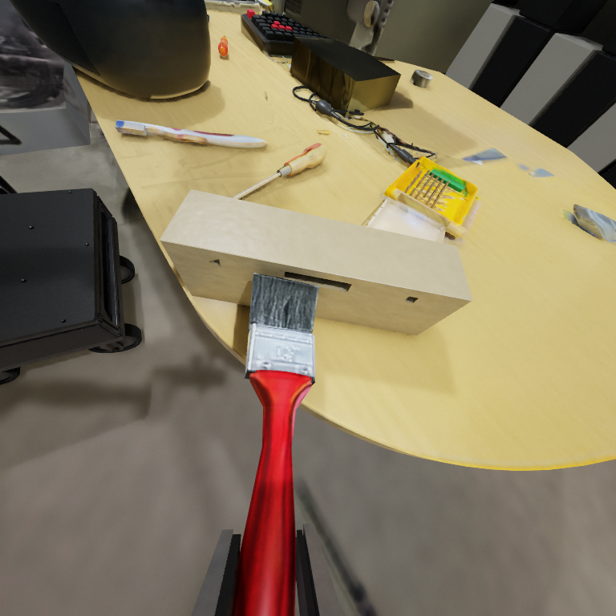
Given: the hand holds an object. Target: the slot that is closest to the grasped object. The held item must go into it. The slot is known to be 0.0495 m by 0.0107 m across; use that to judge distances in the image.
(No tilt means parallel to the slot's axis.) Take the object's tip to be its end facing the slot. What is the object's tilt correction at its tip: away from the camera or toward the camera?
The tip needs 8.4° toward the camera.
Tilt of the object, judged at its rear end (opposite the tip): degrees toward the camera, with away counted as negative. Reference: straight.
8.4°
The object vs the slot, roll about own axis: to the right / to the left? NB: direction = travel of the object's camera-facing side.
right
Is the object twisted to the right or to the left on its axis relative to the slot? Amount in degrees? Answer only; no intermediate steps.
8.9° right
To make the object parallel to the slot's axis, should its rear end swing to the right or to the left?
left
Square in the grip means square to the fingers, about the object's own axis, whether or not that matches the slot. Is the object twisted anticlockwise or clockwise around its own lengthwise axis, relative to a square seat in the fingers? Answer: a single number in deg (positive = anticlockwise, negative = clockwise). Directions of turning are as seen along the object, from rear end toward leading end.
-9.3
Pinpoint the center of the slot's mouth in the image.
(317, 282)
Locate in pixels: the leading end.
(286, 283)
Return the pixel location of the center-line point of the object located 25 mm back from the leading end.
(285, 311)
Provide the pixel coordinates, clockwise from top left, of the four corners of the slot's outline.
(284, 271), (352, 284), (347, 292), (283, 280)
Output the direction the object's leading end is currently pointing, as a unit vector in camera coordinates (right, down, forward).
[-0.02, -0.80, 0.60]
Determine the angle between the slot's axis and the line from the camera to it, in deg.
53.6
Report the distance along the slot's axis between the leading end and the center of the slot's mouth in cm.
0.44 cm
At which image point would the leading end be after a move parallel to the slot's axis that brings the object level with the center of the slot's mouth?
(287, 278)
